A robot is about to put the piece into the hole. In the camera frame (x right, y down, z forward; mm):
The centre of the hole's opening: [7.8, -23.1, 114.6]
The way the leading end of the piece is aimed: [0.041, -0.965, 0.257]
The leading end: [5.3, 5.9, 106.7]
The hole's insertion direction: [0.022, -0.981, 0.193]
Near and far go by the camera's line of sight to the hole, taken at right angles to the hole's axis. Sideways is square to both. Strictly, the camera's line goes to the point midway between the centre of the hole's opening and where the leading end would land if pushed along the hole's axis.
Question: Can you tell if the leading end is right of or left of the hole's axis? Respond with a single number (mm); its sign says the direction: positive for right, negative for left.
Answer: -1.8

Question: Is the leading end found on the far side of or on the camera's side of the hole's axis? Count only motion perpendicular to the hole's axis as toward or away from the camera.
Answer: camera's side

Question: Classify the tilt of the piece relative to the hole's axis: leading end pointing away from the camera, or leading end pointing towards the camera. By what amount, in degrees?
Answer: 4° away

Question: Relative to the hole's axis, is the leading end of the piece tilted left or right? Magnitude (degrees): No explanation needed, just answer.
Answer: 1° right
